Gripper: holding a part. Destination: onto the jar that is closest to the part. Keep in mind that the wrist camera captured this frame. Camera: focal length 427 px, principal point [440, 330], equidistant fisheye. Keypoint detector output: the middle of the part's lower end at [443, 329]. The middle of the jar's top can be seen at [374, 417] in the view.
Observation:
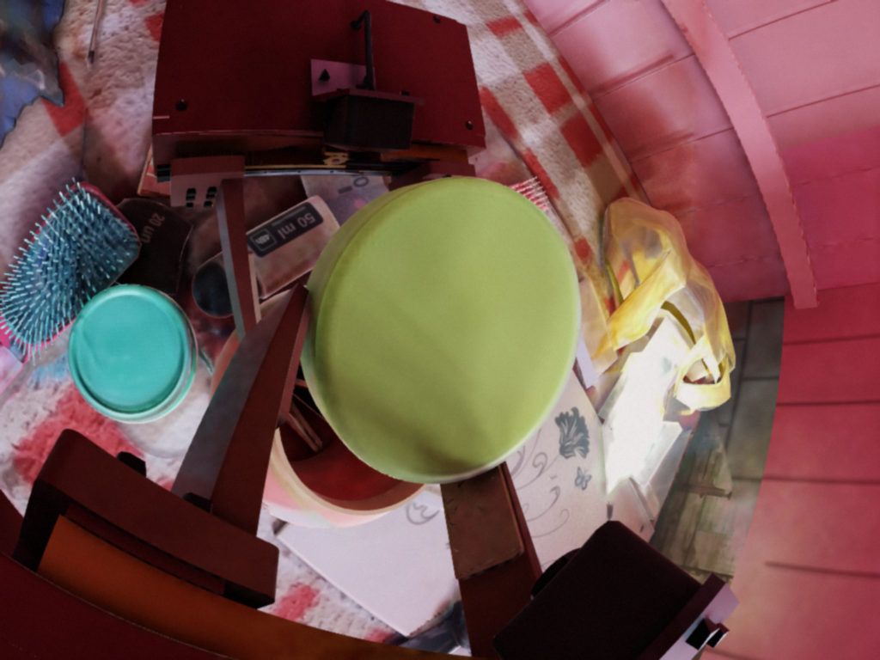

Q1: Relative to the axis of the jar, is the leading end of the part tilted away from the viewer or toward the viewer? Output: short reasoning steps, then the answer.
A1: If it were straight, the part would be seen about 35° from end-on
It's seen about 32° from end-on
Its back end leans 35 - 32 = 3° toward the viewer, so its leading end points away from the viewer
Final answer: Away
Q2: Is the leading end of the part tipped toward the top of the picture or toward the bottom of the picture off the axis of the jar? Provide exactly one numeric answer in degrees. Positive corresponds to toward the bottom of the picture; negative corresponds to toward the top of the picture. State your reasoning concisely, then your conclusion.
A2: Leading end at [443, 329]
10 mm back along its center line: [462, 336]
If it were straight, that would be at [464, 326]
The difference has a component of 10.0 px toward the bottom of the picture
At about 3.67 px/mm, that's 10.0 / 3.67 = 2.7 mm
Its back end leans asin(2.7 / 10) = 16° that way, so its leading end points toward the top of the picture
Final answer: -16
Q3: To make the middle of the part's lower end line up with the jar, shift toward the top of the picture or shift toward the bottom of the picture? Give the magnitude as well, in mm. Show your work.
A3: Leading end at [443, 329], jar at [374, 417]
Gap along the axis ≈ 46.5 mm
Pushed straight on, it lands at [374, 339]
Its miss has a component of 78.0 px toward the top of the picture
Scale that way ≈ 2.62 px/mm
Offset = 78.0 / 2.62 = 29.8 mm
Final answer: 29.8 mm down
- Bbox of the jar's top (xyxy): [272, 316, 456, 516]
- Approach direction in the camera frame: [-0.56, 0.08, 0.82]
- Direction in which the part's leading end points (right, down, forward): [-0.50, -0.19, 0.85]
